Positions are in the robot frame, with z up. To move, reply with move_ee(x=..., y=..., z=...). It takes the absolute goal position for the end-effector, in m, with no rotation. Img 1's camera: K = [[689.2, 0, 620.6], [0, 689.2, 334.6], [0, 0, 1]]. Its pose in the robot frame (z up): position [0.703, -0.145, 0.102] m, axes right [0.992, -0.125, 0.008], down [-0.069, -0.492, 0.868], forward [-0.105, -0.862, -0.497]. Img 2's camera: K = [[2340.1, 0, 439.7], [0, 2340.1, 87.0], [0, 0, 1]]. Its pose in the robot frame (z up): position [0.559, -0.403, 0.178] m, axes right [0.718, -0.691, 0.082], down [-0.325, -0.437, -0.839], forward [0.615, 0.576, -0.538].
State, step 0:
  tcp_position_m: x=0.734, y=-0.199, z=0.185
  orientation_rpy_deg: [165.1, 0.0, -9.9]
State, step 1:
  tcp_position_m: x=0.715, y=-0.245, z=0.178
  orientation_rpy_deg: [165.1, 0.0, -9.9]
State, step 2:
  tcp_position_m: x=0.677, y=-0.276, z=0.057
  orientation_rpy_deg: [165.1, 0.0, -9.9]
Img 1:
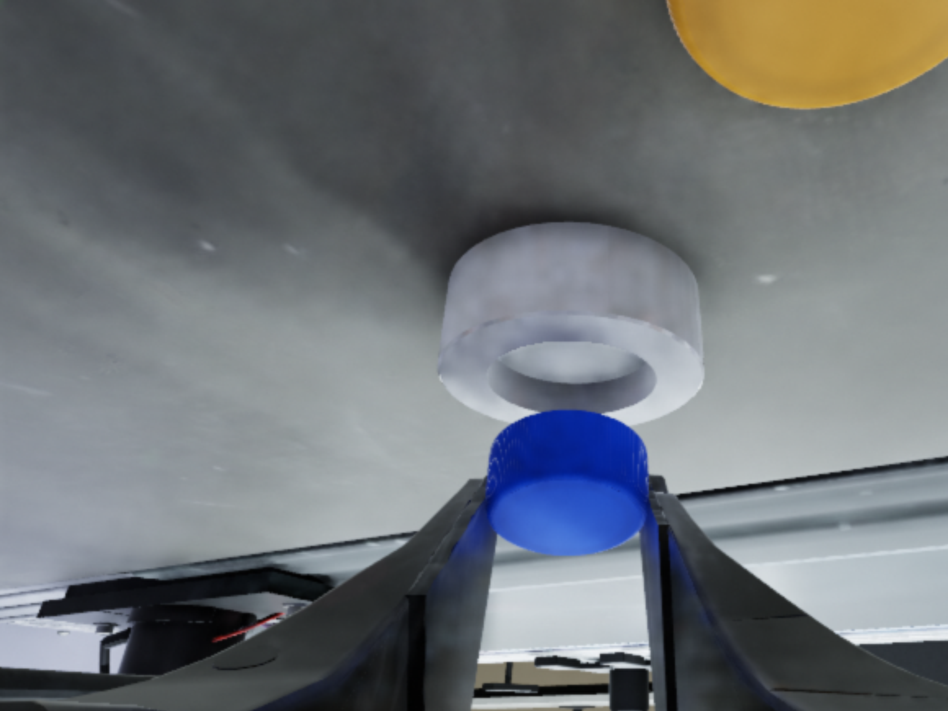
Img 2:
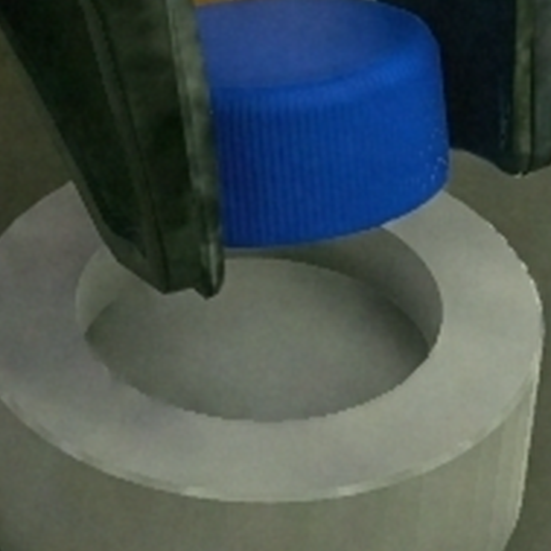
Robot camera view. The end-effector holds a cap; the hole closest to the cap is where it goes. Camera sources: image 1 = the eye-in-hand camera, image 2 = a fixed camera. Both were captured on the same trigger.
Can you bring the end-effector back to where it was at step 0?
move_ee(x=0.734, y=-0.199, z=0.185)
